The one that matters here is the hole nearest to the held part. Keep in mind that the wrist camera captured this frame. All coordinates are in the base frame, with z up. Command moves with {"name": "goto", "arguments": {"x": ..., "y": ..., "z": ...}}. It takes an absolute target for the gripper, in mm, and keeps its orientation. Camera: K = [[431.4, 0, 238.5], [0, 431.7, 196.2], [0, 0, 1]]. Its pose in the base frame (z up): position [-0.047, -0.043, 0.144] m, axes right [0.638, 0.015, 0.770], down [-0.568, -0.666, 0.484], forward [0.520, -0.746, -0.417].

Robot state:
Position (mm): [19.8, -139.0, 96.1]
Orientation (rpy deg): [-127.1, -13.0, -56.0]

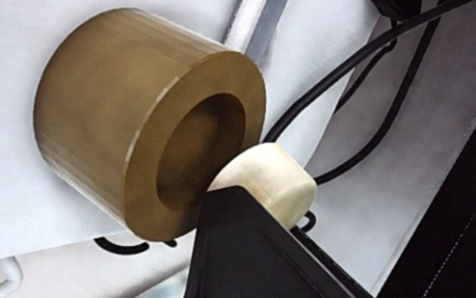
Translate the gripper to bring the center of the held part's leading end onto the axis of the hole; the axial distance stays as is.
{"name": "goto", "arguments": {"x": 9.3, "y": -124.4, "z": 96.1}}

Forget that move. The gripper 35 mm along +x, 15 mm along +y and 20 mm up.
{"name": "goto", "arguments": {"x": 54.8, "y": -124.0, "z": 116.1}}
